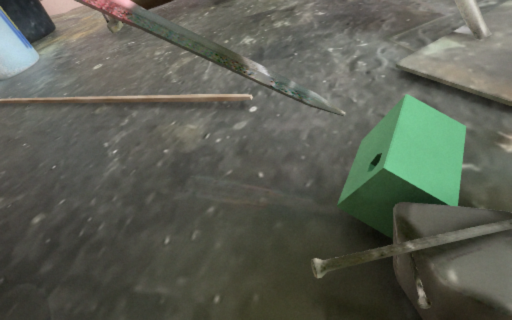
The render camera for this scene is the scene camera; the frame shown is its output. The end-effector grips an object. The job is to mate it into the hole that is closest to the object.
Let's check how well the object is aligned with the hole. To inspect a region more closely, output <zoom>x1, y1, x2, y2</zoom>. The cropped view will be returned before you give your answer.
<zoom>250, 0, 450, 200</zoom>
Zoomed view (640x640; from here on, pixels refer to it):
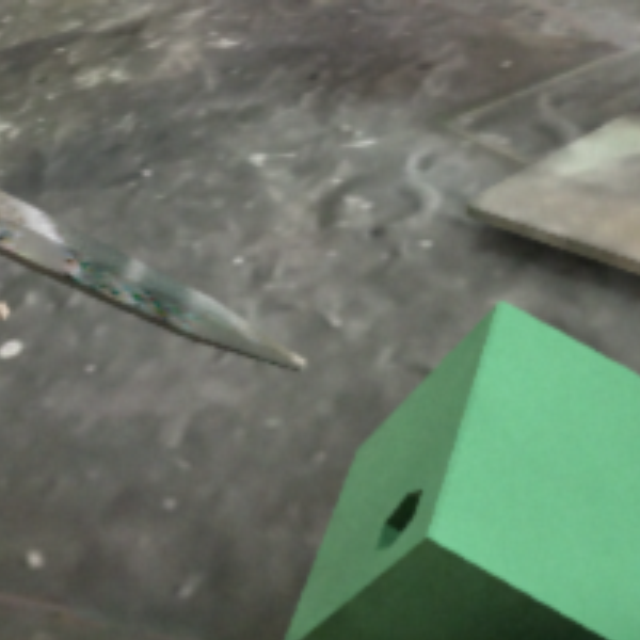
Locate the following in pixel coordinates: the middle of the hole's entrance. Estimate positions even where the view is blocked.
[398, 520]
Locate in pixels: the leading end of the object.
[303, 367]
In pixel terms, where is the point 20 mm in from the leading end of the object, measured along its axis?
[131, 287]
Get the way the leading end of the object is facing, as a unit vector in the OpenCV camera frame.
[0.91, 0.43, -0.01]
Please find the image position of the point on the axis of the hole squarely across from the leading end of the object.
[261, 442]
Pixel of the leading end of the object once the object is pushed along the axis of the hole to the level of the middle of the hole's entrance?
[439, 443]
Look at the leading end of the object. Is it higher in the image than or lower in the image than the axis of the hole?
higher
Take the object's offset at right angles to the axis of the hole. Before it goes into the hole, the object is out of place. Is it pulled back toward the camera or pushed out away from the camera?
Pushed out
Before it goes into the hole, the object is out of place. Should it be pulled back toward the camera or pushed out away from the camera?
Pulled back
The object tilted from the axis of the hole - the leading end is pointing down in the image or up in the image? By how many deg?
4° up
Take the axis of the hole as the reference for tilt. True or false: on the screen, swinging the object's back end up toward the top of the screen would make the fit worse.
False
